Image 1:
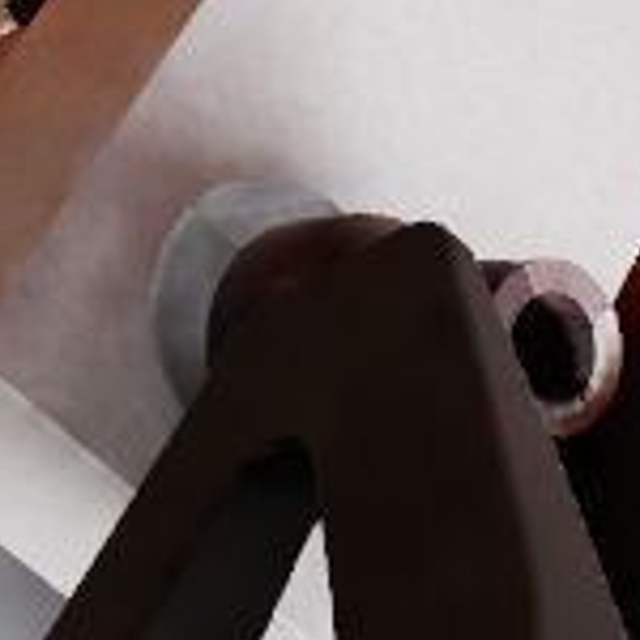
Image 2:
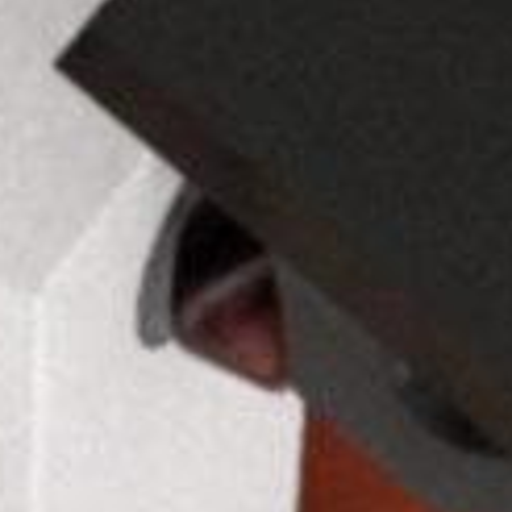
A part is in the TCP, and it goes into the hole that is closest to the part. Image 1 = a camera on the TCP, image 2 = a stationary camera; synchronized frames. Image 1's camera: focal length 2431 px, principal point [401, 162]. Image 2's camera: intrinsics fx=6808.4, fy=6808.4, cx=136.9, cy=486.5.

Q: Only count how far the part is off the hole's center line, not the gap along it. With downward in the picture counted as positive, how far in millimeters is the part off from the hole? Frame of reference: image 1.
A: +2 mm
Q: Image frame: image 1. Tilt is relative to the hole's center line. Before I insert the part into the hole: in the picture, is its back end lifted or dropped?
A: Dropped
